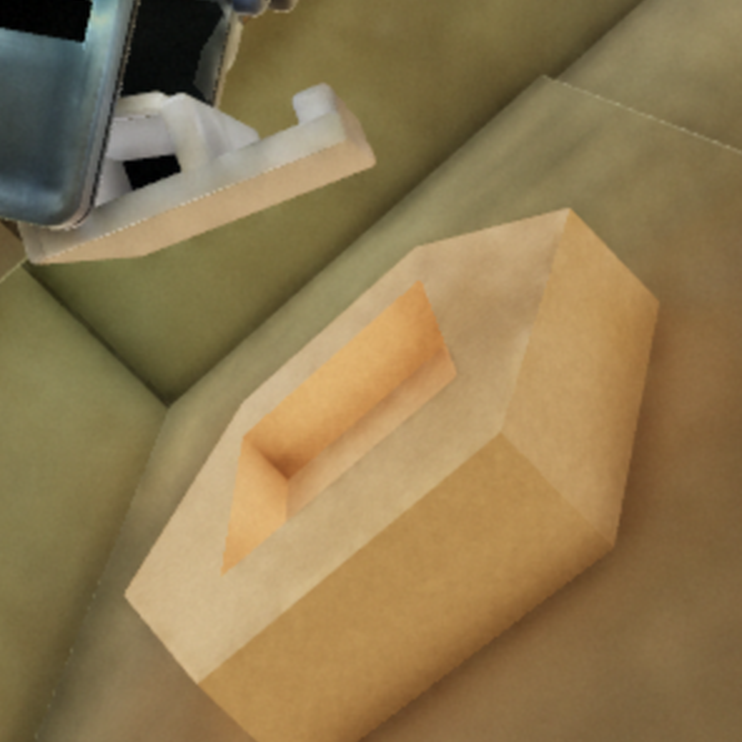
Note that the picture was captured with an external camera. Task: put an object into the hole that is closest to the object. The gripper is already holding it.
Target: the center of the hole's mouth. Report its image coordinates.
(331, 410)

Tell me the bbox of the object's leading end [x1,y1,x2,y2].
[28, 139, 377, 267]

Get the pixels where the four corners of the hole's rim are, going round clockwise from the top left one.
(242, 436), (420, 278), (457, 375), (220, 578)

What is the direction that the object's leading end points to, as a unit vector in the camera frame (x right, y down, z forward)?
[0.34, 0.93, -0.12]

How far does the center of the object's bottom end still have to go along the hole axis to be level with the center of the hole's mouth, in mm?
35.1 mm

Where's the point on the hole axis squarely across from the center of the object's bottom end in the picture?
(172, 251)

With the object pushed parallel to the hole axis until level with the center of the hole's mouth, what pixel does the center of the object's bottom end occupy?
(397, 383)

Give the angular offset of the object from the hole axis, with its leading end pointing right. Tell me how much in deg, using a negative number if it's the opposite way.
-25

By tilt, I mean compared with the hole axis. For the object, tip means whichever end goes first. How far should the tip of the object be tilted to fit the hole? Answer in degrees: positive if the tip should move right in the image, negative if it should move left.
+25°

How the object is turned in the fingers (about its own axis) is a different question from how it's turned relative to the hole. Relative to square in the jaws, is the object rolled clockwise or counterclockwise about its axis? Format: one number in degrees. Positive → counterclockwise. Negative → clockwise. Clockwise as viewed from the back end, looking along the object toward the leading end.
1

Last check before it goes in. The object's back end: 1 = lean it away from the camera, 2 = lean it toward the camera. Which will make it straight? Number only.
2

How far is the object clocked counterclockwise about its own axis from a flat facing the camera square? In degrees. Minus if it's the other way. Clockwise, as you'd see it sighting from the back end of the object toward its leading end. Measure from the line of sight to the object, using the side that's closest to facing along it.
-12

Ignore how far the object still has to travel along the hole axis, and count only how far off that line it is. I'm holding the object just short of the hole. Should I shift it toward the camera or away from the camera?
I should shift it away from the camera.
